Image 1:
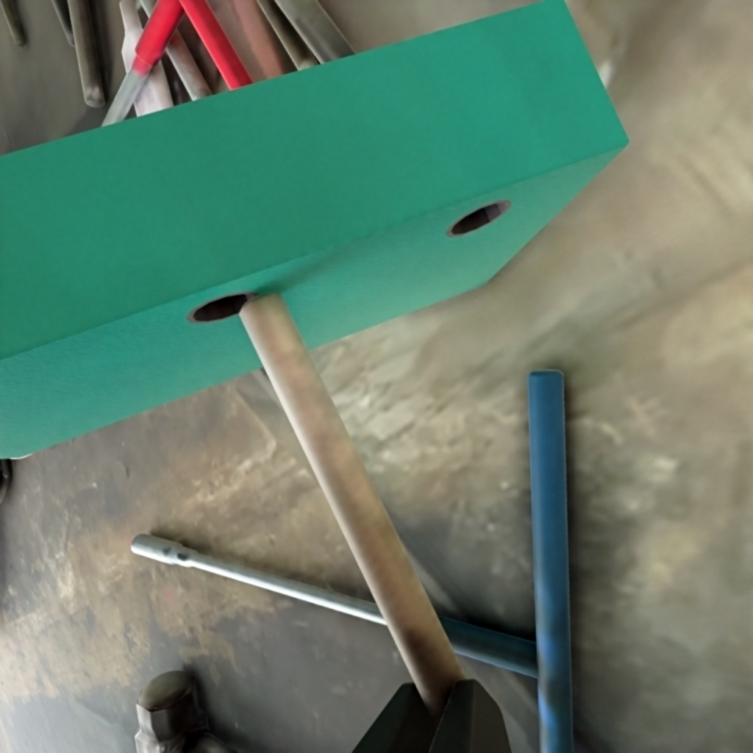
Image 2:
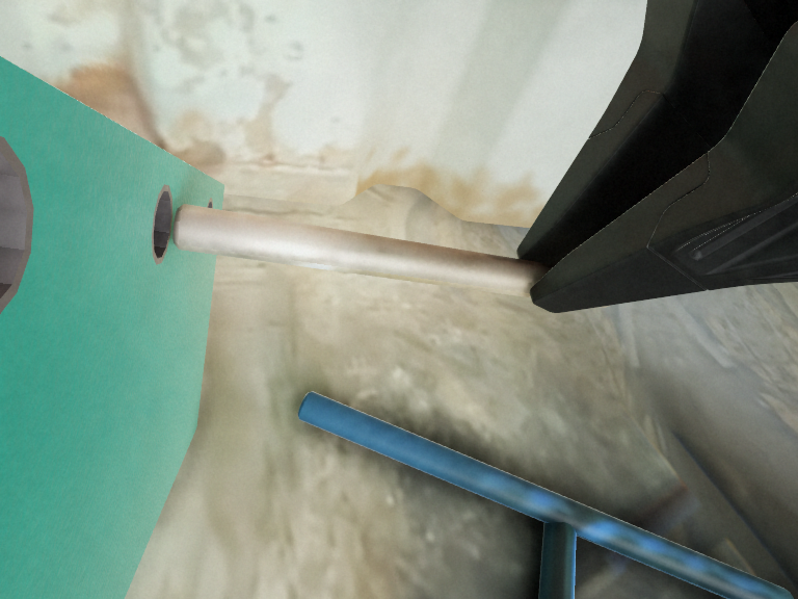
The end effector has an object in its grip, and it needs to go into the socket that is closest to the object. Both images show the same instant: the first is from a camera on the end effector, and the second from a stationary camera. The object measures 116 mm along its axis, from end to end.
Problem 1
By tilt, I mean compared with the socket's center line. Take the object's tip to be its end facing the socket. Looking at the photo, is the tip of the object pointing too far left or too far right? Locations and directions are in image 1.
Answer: It's pointing too far left.
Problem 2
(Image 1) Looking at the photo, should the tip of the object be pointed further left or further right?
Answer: It should be pointed further right.
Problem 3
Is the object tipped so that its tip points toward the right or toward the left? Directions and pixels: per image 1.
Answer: Its tip points toward the left.
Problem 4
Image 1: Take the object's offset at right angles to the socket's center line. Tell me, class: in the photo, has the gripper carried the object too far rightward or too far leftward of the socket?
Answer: It has carried it too far rightward.
